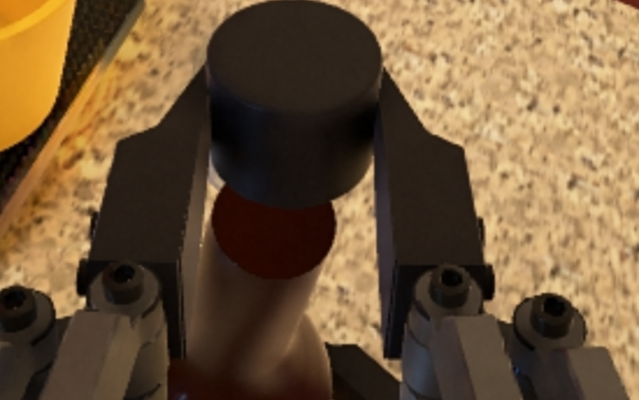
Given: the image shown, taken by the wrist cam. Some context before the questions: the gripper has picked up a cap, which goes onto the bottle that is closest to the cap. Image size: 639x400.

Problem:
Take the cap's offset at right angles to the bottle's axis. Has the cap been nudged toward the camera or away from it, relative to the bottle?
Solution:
Toward it
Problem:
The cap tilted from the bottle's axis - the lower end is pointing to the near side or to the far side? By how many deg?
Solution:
11° to the near side
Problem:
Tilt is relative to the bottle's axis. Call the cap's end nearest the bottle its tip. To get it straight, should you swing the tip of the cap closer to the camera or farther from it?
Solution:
farther
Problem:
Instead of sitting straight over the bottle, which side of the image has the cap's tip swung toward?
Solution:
Right
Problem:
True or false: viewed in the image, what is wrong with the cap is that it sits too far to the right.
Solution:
False
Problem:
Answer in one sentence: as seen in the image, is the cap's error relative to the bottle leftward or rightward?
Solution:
Its error is leftward.
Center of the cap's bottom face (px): (291, 145)
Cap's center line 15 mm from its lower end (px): (293, 86)
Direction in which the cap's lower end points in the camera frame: [-0.06, 0.78, 0.62]
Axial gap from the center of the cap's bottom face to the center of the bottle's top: 37.3 mm
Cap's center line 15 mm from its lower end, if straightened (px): (306, 102)
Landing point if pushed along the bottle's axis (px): (261, 232)
